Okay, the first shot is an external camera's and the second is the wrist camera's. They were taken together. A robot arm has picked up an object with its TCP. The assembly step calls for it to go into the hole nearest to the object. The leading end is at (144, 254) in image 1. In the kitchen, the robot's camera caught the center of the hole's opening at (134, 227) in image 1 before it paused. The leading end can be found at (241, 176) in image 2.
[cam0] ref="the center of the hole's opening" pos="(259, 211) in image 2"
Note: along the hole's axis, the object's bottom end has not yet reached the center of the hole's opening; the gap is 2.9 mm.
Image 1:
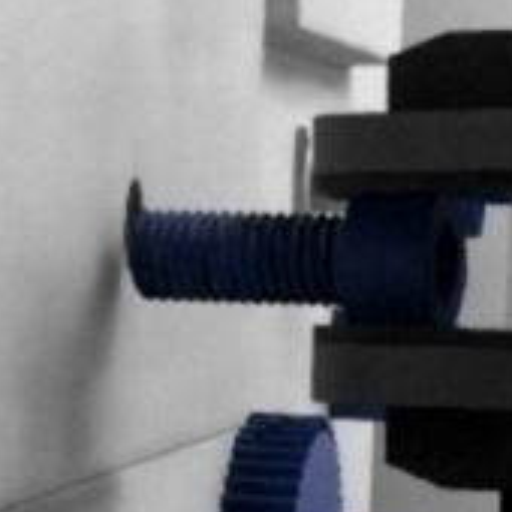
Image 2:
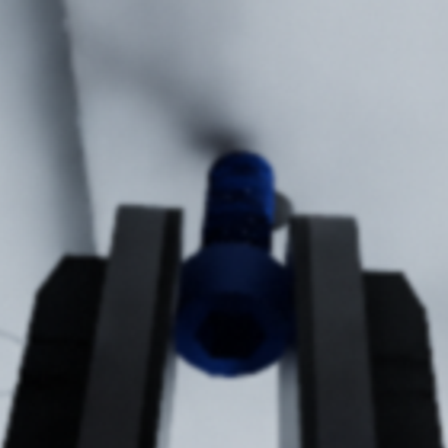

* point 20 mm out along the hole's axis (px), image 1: (350, 235)
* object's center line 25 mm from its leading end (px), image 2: (230, 317)
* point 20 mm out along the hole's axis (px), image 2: (250, 336)
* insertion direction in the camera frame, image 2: [0.03, -0.74, 0.67]
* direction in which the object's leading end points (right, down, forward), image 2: [0.01, -0.61, 0.79]
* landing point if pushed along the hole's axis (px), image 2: (242, 159)
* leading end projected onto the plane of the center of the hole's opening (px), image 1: (113, 253)

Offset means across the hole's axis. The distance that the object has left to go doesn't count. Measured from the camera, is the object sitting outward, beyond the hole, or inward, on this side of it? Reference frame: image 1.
Inward

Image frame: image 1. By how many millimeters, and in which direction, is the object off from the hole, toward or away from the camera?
9.6 mm toward the camera

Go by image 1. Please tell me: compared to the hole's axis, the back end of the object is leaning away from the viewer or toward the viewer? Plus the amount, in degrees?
toward, 10.6°

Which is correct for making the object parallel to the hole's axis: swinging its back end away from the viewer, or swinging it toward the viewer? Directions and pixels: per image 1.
away

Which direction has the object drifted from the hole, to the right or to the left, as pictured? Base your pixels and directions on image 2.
It has drifted to the left.

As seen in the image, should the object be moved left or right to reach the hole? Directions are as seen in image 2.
Right
